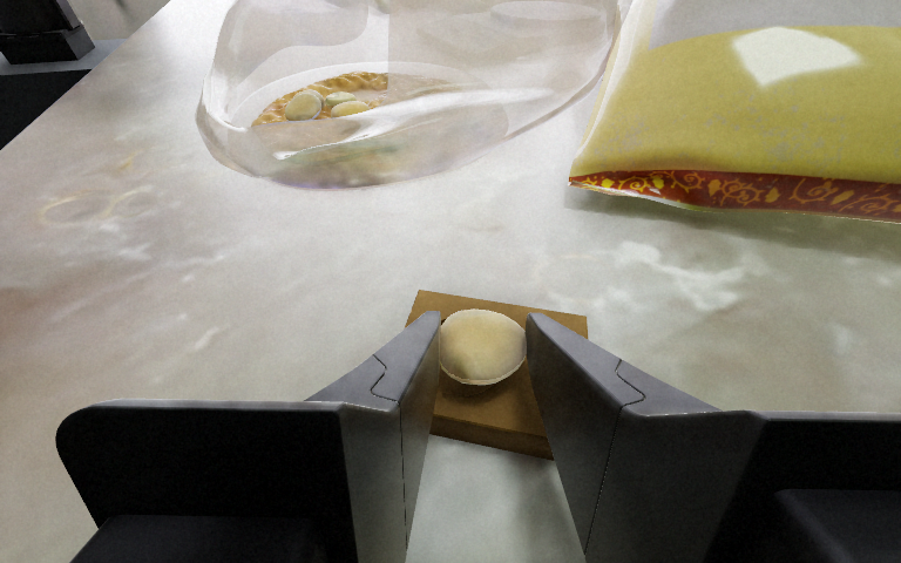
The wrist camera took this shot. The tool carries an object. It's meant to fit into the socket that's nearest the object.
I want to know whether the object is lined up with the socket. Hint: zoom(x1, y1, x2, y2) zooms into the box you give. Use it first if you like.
zoom(400, 290, 600, 490)
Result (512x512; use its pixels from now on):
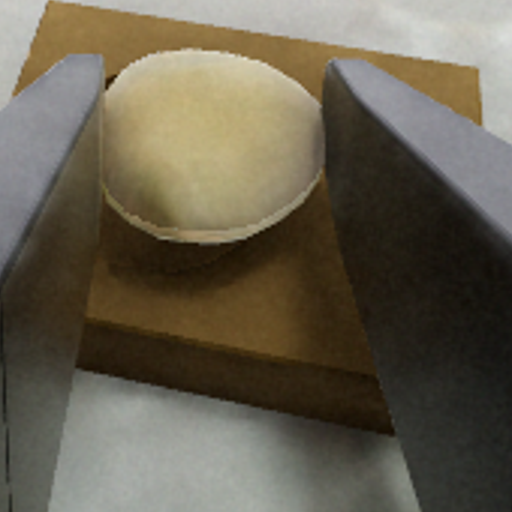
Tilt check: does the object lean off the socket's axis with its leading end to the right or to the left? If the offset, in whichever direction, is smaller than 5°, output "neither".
neither
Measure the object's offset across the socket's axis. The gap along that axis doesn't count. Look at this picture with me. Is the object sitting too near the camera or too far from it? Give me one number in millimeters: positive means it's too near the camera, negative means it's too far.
+4.0 mm
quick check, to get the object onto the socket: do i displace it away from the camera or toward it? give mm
away from the camera, 4.0 mm
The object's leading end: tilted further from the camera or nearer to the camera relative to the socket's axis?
nearer
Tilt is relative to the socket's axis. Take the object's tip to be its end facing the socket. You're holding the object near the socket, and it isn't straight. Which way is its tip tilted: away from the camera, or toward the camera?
toward
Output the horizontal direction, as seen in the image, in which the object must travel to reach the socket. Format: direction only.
left
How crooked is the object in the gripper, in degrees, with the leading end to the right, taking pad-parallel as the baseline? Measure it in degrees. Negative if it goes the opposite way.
0
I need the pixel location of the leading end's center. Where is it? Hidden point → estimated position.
(205, 163)
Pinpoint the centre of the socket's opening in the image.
(167, 162)
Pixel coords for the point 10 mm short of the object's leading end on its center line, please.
(210, 103)
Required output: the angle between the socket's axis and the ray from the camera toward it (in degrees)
34°
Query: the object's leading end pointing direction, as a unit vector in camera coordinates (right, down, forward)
[-0.01, 0.80, 0.60]
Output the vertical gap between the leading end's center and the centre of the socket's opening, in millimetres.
6.5 mm
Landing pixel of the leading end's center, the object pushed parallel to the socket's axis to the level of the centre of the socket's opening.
(202, 193)
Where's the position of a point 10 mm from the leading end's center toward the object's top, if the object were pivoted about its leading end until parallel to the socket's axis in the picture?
(211, 113)
